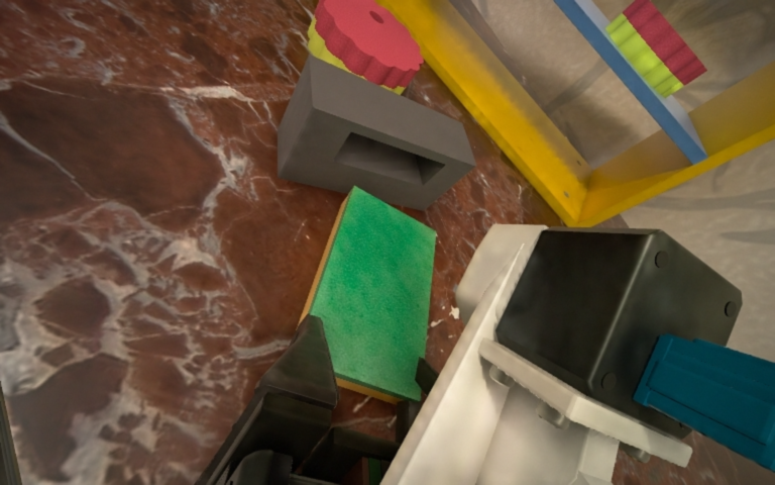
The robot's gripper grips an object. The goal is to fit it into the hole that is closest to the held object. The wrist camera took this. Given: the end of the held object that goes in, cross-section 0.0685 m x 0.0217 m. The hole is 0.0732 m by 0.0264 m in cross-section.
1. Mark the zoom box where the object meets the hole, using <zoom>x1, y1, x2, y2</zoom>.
<zoom>200, 75, 610, 485</zoom>
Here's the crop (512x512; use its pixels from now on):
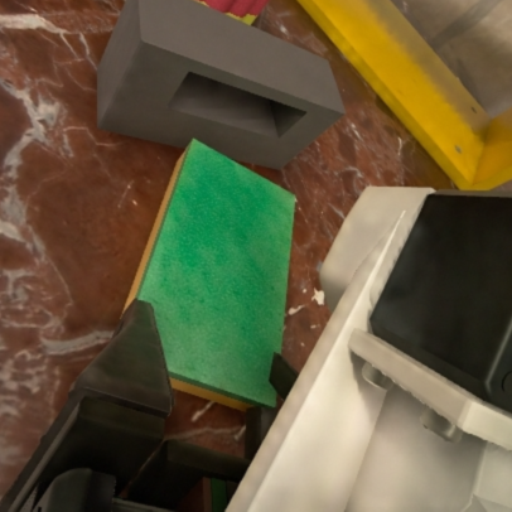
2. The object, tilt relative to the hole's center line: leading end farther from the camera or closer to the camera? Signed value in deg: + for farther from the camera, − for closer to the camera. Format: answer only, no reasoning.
15
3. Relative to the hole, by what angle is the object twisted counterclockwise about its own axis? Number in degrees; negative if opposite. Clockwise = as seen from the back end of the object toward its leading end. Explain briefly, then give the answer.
Across its leading end, its midline runs from (184,149) to (284,203)
Matched to the hole, that would run from (185,148) to (284,204)
So it's rolled about 1° counterclockwise
So: 1
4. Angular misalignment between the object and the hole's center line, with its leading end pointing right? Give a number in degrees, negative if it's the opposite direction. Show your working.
Leading end at (237,177)
50 mm back along its center line: (221,249)
If it were straight, that would be at (251,259)
The difference has a component of 26.9 px left
At about 1.96 px/mm, that's 26.9 / 1.96 = 13.7 mm
Its back end leans asin(13.7 / 50) = 16° that way, so its leading end points right
So: 16
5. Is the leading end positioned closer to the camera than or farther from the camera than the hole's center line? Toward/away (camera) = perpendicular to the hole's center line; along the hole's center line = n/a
farther
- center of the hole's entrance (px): (239,109)
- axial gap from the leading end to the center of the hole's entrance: 21.2 mm
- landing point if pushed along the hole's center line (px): (231,147)
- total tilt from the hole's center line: 22°
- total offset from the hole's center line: 33.7 mm
